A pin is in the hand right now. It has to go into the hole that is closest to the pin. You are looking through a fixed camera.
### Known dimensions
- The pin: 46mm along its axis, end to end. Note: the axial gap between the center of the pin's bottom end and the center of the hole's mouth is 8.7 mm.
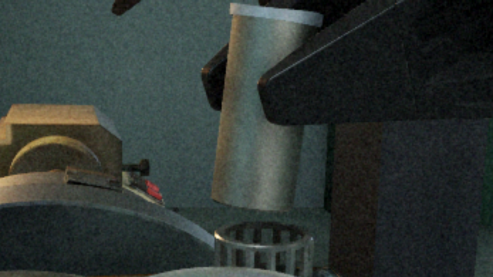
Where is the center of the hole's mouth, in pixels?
(264, 232)

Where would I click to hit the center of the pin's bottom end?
(252, 203)

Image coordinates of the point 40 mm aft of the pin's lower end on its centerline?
(273, 34)

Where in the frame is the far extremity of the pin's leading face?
(252, 197)

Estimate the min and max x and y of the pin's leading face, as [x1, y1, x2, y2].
[210, 195, 293, 212]

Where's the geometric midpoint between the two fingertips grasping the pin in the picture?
(240, 102)

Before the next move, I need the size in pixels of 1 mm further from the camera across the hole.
1.0

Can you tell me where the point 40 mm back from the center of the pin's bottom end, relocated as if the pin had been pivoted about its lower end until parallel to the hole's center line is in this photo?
(257, 33)

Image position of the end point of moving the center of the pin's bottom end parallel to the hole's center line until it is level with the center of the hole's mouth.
(251, 239)

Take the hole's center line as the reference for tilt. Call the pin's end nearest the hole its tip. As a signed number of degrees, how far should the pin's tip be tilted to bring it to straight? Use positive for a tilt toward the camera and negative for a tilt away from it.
-3°

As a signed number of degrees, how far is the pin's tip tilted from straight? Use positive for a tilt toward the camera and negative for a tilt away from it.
+3°

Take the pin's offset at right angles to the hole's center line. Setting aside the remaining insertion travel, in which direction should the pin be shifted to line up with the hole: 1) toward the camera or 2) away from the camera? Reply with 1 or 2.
2

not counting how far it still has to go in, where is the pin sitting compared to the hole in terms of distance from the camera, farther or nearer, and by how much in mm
nearer, 6 mm

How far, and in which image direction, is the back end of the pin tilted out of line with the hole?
5° to the right
